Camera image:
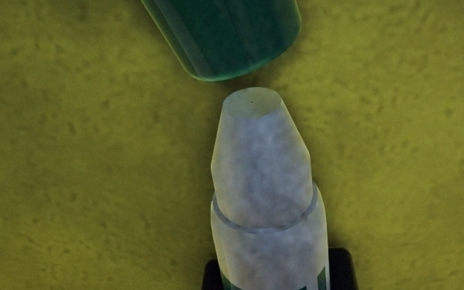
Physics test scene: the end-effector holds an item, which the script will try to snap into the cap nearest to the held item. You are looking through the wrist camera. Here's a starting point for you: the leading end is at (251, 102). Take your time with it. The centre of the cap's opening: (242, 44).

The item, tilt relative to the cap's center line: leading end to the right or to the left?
Right
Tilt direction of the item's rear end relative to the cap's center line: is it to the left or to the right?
Left
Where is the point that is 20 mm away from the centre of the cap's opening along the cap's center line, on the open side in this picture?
(293, 158)
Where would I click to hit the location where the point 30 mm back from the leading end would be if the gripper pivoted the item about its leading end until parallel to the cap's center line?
(319, 246)
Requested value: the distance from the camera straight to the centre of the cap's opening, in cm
6.5 cm
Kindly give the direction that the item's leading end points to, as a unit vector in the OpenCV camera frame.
[-0.14, -0.87, -0.48]
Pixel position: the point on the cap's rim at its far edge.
(233, 25)
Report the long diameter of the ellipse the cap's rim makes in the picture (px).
115 px
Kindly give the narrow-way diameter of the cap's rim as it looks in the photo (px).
48 px
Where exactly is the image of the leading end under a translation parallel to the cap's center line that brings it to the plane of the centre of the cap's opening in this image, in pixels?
(228, 52)
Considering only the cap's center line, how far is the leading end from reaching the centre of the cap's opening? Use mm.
8.2 mm
